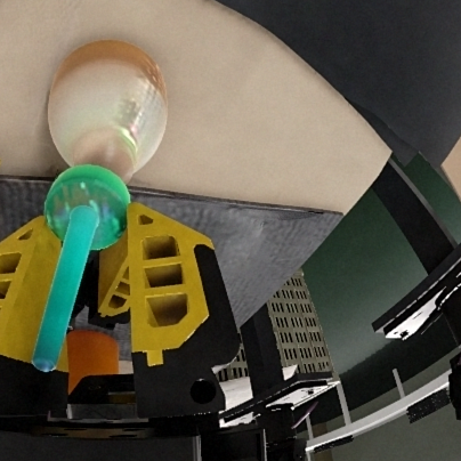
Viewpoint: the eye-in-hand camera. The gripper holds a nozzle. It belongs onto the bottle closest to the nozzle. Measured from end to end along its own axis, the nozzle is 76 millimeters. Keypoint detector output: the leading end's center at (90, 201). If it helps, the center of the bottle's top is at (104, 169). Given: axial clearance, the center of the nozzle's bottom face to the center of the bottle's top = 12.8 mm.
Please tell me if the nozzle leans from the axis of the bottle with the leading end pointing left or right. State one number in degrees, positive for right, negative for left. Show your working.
Leading end at (90, 201)
50 mm back along its center line: (61, 290)
If it were straight, that would be at (79, 314)
The difference has a component of 18.6 px left
At about 3.55 px/mm, that's 18.6 / 3.55 = 5.2 mm
Its tail end leans asin(5.2 / 50) = 6° that way, so its leading end points right
So: 6
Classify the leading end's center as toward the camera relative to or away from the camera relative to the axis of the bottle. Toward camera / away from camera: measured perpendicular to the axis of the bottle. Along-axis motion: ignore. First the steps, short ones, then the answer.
Leading end at (90, 201), bottle at (104, 169)
Gap along the axis ≈ 12.8 mm
Pushed straight on, it lands at (92, 181)
Its miss has a component of 12.7 px away from the camera
Scale that way ≈ 1.93 px/mm
Offset = 12.7 / 1.93 = 6.6 mm
So: away
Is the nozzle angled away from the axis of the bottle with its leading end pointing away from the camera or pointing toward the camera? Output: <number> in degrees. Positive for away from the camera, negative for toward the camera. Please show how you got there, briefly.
Leading end at (90, 201)
50 mm back along its center line: (61, 290)
If it were straight, that would be at (79, 314)
The difference has a component of 18.4 px toward the camera
At about 1.83 px/mm, that's 18.4 / 1.83 = 10.1 mm
Its tail end leans asin(10.1 / 50) = 12° that way, so its leading end points away from the camera
So: 12
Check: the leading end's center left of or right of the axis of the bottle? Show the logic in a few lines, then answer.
Leading end at (90, 201), bottle at (104, 169)
Gap along the axis ≈ 12.8 mm
Pushed straight on, it lands at (92, 181)
Its miss has a component of 11.1 px left
Scale that way ≈ 2.41 px/mm
Offset = 11.1 / 2.41 = 4.6 mm
So: left
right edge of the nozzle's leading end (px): (130, 206)
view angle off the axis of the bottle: 36°
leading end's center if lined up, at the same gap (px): (103, 189)
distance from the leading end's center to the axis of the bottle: 8.0 mm
